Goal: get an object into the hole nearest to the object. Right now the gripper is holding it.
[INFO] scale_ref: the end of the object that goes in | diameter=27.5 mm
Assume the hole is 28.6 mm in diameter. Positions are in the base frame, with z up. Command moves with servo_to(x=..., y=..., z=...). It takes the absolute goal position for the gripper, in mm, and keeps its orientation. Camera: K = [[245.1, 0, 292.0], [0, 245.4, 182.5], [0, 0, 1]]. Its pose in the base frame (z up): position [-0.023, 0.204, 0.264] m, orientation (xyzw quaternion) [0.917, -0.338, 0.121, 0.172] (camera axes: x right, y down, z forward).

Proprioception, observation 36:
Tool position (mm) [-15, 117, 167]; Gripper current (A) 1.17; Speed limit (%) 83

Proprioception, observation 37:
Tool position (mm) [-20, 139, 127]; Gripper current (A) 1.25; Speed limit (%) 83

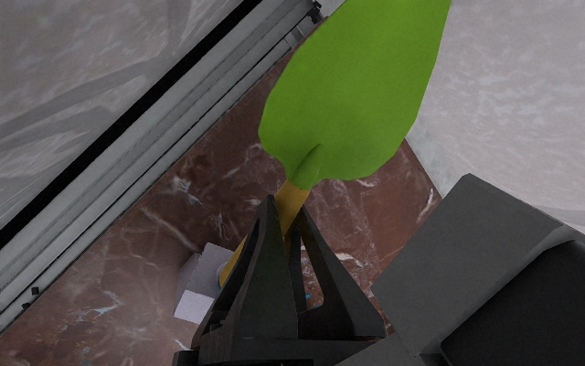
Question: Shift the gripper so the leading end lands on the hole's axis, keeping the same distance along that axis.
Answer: servo_to(x=-16, y=140, z=120)

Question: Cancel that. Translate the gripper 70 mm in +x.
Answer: servo_to(x=50, y=139, z=127)
